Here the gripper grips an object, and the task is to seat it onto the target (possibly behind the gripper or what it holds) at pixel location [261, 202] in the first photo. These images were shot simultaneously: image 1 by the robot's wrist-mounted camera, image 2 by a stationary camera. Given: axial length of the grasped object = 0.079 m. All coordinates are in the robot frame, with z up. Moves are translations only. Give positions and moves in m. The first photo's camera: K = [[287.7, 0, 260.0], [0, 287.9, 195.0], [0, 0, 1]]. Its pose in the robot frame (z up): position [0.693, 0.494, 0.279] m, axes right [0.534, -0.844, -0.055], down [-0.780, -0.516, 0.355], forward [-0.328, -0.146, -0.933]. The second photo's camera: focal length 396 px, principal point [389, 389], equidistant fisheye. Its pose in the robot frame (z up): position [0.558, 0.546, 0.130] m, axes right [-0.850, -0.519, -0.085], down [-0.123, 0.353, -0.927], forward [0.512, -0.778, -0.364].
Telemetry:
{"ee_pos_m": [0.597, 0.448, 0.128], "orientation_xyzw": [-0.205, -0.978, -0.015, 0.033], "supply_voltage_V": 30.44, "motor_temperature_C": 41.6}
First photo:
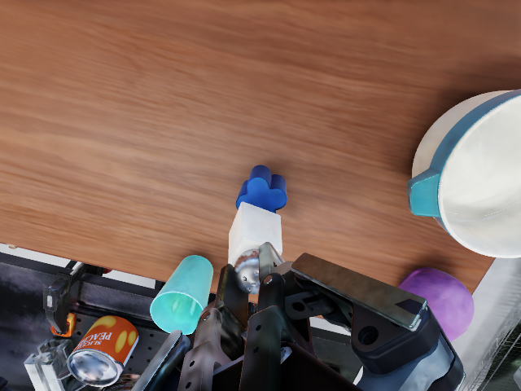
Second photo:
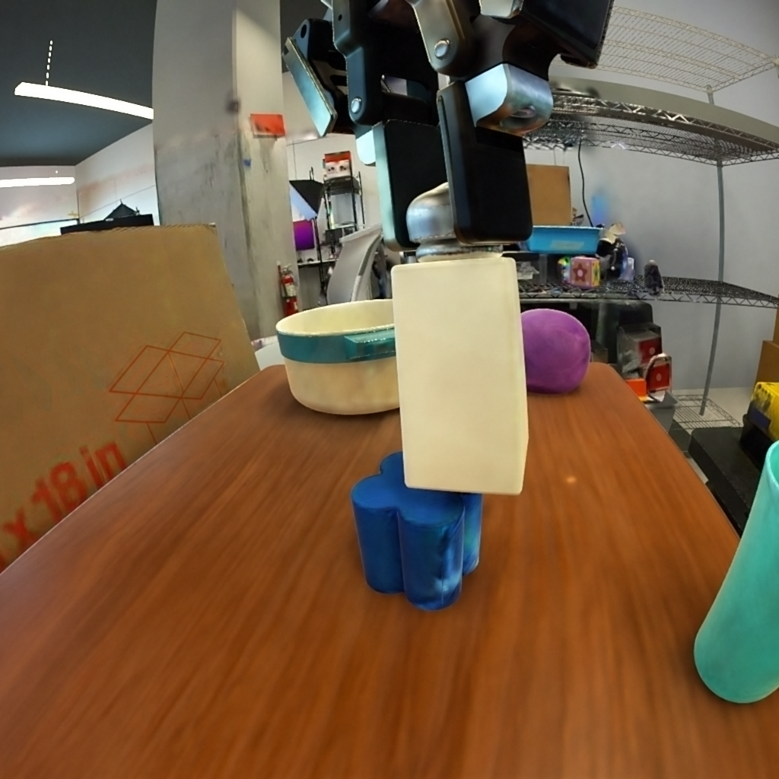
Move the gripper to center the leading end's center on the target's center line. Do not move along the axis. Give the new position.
[0.614, 0.453, 0.128]
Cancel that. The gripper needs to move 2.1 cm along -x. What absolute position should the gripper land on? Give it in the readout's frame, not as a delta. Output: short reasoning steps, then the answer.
Now at [0.597, 0.448, 0.128]
Move by [-0.021, 0.000, 0.000]
x: 0.597 - 0.021 = 0.576
y: 0.448 + 0.000 = 0.448
z: 0.128 + 0.000 = 0.128
Answer: [0.576, 0.448, 0.128]
